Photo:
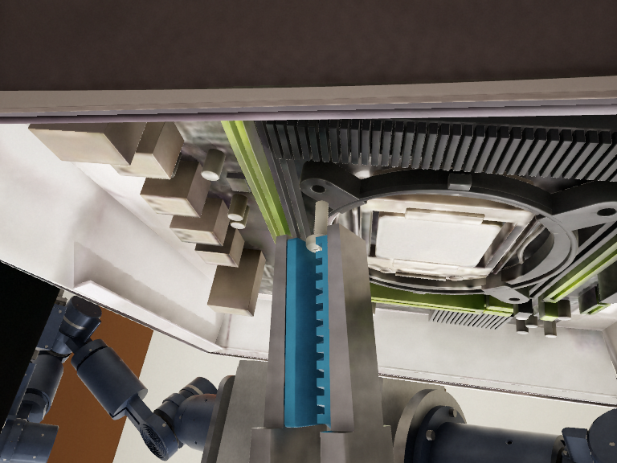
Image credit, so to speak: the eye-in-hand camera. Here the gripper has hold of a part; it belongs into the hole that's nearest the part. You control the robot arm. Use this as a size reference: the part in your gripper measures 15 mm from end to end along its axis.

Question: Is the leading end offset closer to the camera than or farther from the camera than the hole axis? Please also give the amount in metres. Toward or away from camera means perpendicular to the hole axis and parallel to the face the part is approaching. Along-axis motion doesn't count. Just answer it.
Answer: 0.002 m farther
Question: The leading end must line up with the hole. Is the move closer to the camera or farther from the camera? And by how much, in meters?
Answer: 0.002 m closer
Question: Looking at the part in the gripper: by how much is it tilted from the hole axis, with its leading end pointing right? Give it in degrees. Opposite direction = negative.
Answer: -6
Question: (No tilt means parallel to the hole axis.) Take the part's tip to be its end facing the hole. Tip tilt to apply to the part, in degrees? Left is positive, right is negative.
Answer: -6°
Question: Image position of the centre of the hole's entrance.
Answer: (318, 189)
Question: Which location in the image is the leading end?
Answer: (322, 202)
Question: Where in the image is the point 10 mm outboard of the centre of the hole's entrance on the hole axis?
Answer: (313, 218)
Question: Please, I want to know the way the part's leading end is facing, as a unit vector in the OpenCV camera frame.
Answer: [0.05, -0.91, 0.42]
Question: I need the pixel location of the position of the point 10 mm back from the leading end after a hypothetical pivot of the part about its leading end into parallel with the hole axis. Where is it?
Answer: (317, 232)
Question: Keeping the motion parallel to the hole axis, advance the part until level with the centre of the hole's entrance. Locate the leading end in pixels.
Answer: (323, 193)
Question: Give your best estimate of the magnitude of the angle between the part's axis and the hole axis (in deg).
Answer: 6
